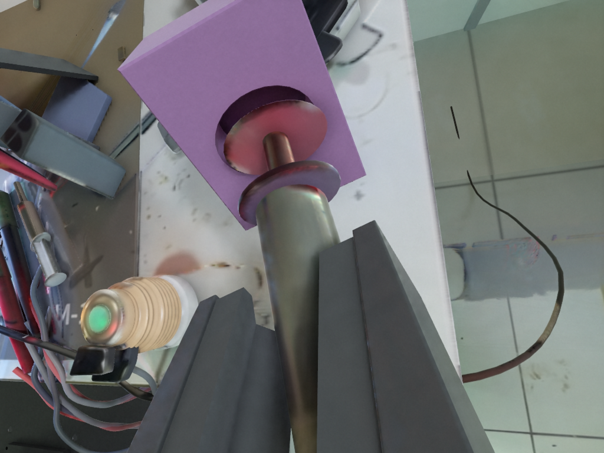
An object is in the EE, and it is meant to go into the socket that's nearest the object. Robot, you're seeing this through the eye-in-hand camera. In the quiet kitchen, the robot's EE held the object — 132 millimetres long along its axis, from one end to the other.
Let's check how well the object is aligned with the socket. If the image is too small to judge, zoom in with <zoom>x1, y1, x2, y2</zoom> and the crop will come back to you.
<zoom>100, 20, 450, 370</zoom>
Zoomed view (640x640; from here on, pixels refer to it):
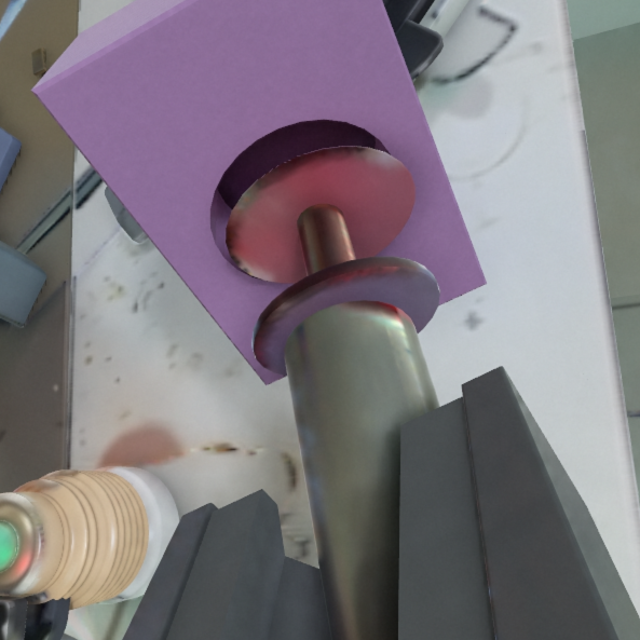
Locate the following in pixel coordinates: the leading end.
(318, 213)
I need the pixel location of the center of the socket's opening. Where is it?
(304, 208)
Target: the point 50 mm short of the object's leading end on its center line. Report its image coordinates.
(382, 477)
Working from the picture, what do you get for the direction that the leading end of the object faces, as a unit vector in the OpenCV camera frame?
[-0.21, -0.82, 0.53]
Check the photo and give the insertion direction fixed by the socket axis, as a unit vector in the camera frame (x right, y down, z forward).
[-0.16, -0.64, 0.75]
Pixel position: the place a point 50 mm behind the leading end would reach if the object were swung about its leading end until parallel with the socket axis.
(364, 412)
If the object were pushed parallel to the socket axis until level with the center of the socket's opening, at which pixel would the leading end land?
(316, 204)
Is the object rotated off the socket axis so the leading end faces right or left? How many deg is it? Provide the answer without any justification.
left, 0.7°
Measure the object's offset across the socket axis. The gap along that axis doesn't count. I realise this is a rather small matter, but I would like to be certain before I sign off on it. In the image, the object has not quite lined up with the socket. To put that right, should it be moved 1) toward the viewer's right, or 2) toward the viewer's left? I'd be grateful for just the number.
2
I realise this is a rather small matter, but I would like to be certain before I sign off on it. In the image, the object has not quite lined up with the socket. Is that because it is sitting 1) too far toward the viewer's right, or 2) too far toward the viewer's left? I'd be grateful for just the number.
1
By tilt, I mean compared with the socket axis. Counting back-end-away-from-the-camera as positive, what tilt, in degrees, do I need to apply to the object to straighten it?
-16.3 degrees
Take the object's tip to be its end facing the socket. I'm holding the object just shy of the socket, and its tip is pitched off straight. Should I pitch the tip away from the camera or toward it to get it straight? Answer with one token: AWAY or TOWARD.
AWAY
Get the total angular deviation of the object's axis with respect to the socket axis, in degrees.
16.3°
